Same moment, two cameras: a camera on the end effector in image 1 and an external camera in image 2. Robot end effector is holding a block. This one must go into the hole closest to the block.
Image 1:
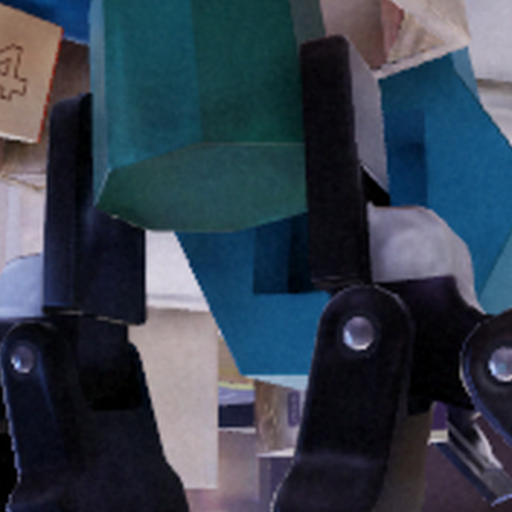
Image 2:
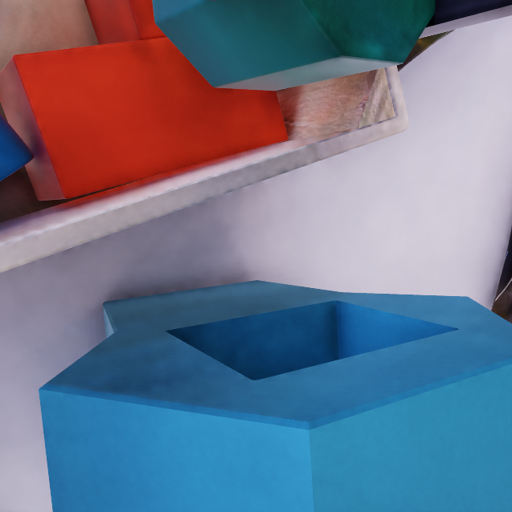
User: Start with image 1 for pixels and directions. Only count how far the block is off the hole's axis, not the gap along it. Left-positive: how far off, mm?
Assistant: -2.4 mm
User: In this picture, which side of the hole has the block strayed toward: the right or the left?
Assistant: It has strayed toward the right.
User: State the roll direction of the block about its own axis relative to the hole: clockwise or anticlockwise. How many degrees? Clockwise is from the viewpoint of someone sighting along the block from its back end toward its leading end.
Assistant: 10° anticlockwise
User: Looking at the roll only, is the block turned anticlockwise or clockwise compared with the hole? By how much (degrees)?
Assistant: 10° anticlockwise
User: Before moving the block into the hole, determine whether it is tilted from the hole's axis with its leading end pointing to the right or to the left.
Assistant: right
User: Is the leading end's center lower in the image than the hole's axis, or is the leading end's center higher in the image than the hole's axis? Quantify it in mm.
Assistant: 0.0 mm
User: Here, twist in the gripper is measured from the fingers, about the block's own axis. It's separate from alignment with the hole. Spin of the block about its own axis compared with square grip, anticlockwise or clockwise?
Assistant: anticlockwise
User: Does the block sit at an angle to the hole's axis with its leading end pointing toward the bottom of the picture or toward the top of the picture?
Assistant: up
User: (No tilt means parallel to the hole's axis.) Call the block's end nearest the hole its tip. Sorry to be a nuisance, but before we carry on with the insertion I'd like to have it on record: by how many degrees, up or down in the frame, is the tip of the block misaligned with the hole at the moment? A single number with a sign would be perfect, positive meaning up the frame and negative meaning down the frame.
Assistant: +2°
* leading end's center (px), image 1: [262, 124]
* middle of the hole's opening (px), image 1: [338, 202]
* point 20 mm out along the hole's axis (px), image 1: [308, 176]
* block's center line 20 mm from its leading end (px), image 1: [209, 85]
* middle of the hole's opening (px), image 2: [305, 330]
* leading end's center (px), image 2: [301, 76]
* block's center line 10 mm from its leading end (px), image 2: [297, 22]
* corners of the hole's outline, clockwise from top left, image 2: [164, 330], [336, 300], [460, 329], [253, 381]
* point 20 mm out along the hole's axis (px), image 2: [299, 231]
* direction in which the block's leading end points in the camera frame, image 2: [0.06, 0.98, 0.17]
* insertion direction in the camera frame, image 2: [0.05, 0.99, 0.11]
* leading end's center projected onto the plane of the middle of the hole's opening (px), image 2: [315, 327]
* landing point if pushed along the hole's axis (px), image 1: [348, 201]
